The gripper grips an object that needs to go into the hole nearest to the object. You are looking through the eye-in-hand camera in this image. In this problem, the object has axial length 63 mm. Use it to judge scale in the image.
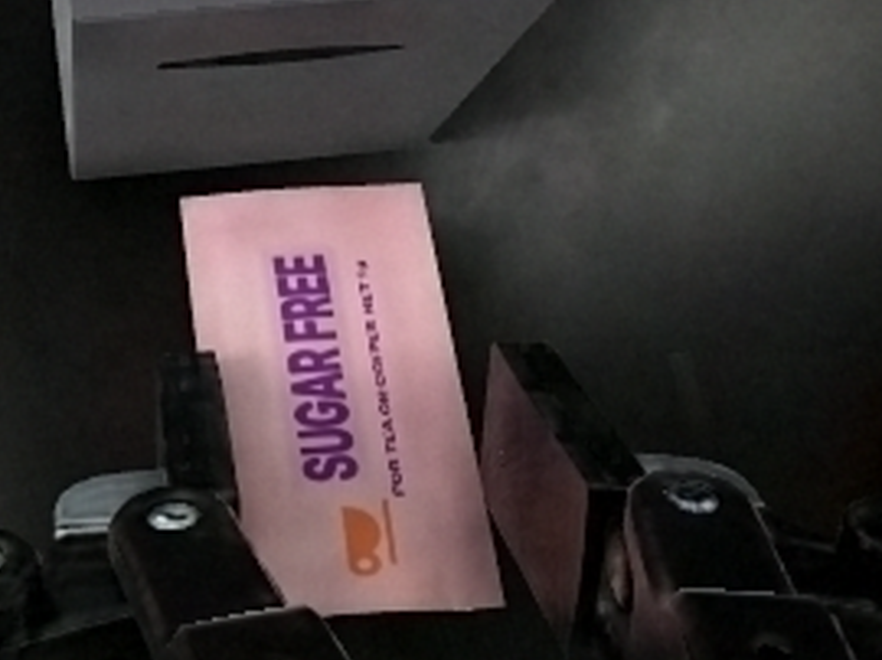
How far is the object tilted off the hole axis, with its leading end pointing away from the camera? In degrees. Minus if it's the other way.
18
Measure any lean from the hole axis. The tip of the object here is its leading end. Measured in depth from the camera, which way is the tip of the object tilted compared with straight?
Away from the camera
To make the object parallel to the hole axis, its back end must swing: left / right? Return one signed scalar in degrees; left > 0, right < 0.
1
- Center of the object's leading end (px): (301, 188)
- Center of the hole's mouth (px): (287, 56)
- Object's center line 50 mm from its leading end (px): (351, 521)
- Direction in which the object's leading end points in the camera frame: [-0.08, -0.89, 0.44]
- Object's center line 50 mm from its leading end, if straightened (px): (347, 539)
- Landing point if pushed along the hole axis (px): (283, 56)
